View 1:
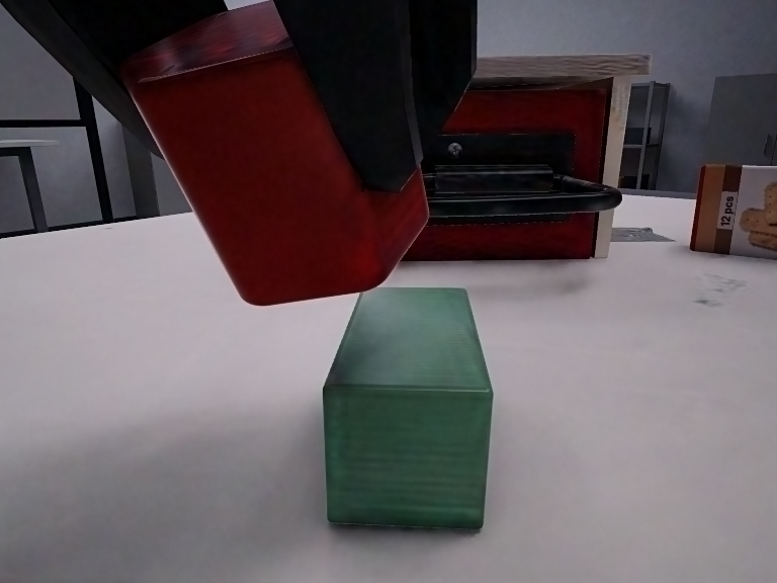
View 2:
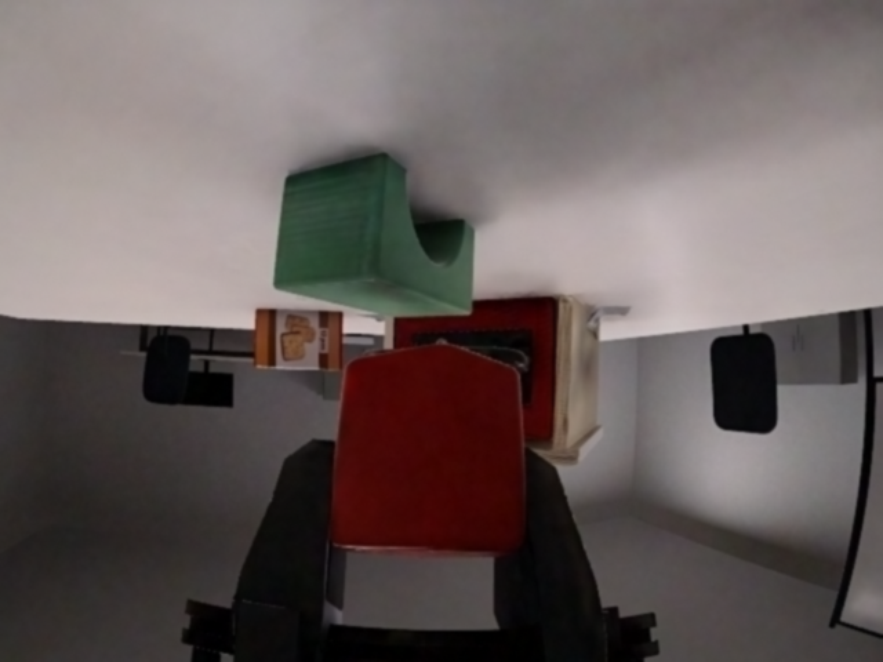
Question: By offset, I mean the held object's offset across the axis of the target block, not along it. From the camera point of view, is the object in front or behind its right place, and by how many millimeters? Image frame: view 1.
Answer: In front, 5.3 mm

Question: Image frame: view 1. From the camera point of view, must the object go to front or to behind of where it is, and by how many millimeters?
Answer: To behind, 5.3 mm

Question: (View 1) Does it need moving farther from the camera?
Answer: Yes.

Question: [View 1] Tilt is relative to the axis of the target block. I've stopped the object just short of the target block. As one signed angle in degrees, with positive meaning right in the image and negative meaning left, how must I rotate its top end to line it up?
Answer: 12°

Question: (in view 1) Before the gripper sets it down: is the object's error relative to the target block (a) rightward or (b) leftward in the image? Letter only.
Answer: b

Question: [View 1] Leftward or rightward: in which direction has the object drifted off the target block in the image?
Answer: Leftward

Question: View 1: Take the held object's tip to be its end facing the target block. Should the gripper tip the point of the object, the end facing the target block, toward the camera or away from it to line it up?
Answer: Toward the camera

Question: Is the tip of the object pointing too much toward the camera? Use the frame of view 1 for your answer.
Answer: No

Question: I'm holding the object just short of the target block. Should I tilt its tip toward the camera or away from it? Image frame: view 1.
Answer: Toward the camera.
